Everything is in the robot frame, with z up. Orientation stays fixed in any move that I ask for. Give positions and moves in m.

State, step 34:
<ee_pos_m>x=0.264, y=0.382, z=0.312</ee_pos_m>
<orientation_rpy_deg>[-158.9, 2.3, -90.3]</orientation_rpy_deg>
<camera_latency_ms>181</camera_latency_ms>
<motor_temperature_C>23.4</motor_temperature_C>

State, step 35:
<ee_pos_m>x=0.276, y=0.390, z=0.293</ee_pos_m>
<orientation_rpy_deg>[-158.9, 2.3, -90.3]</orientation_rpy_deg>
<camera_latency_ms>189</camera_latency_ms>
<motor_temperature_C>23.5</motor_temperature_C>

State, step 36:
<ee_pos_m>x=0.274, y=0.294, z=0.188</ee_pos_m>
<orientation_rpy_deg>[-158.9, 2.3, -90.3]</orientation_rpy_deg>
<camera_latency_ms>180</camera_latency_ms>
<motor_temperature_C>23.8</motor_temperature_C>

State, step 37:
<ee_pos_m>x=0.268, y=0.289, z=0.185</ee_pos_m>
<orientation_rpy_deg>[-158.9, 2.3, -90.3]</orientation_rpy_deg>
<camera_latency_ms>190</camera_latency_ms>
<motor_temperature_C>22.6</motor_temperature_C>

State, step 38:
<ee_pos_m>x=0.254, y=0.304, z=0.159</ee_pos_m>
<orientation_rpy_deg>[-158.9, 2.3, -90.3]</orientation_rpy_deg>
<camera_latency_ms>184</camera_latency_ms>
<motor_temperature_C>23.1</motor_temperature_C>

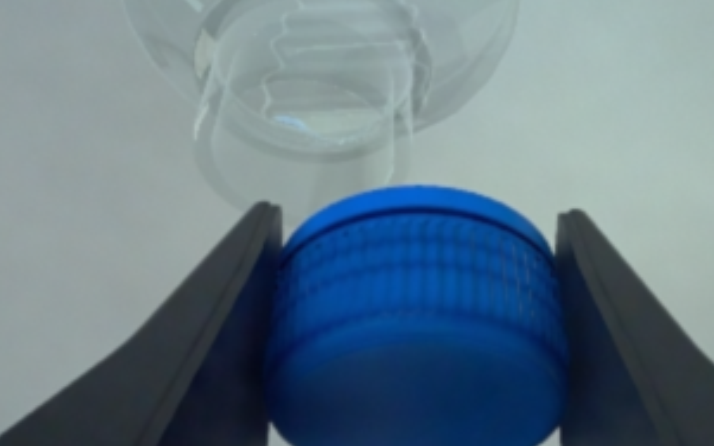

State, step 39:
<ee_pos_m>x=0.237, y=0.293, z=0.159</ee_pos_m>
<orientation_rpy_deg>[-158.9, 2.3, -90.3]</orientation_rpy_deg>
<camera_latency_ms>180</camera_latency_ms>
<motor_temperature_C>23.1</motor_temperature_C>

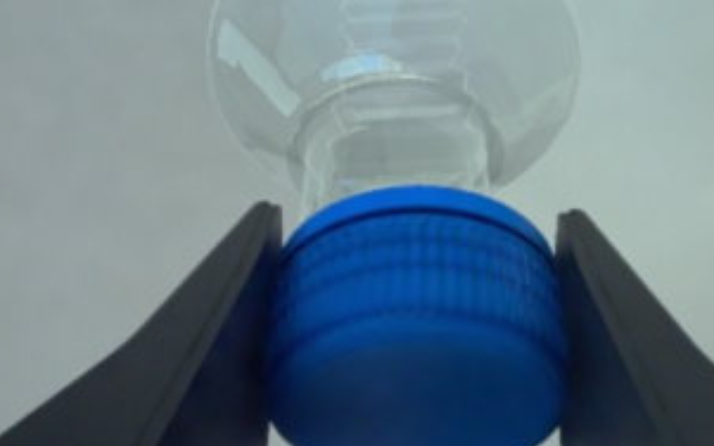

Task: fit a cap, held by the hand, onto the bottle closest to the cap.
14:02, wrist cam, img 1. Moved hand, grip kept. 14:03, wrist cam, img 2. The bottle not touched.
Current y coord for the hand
0.293 m
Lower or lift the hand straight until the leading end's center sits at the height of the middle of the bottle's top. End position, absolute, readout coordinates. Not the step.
x=0.237, y=0.293, z=0.145
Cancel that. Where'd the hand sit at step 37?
x=0.268, y=0.289, z=0.185
